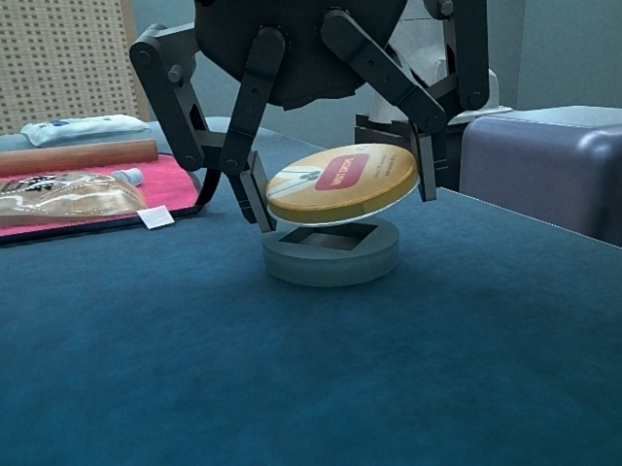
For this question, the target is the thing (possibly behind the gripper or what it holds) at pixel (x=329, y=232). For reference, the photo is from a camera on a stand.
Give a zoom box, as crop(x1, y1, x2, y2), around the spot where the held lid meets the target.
crop(140, 40, 430, 330)
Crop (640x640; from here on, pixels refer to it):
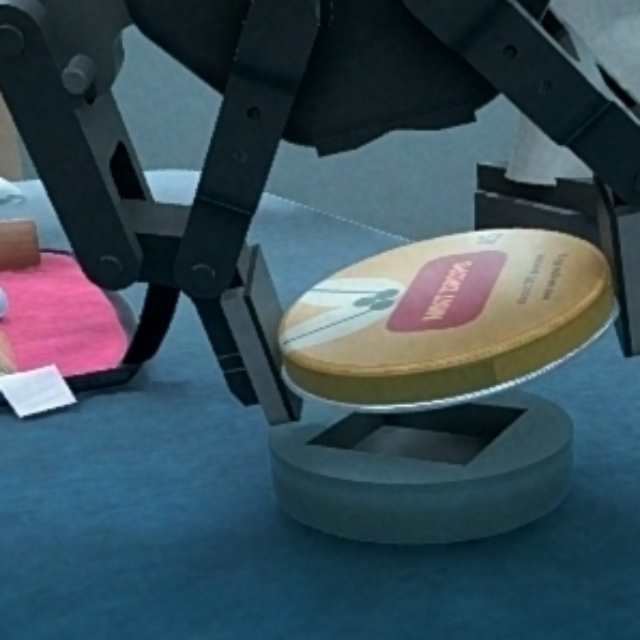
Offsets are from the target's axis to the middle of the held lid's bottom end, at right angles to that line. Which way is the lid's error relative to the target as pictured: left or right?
Right
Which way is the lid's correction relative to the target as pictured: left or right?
Left
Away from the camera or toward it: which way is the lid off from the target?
toward
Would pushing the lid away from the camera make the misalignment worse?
No
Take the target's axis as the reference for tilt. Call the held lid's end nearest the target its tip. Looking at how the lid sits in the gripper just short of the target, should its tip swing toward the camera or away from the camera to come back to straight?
Its tip should swing 9.2° toward the camera.
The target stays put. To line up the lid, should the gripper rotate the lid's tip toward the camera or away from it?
Rotate the tip 9.2° toward the camera.
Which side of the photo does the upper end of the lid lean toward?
The left.
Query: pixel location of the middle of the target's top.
(419, 425)
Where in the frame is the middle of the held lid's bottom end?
(446, 327)
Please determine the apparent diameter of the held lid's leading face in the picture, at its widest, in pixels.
346
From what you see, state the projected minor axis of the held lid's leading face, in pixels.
138
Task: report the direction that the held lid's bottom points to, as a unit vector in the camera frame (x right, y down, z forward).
[0.23, 0.86, 0.46]
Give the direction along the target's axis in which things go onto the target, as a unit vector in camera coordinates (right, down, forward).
[0.05, 0.94, 0.33]
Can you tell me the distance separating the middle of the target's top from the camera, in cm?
26.1 cm
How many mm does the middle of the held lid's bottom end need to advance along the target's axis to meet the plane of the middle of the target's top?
26.8 mm
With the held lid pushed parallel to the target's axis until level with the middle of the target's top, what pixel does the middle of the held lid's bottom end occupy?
(449, 437)
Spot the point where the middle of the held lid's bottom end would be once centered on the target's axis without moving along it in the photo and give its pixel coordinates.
(415, 318)
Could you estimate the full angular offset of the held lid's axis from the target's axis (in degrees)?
13.8
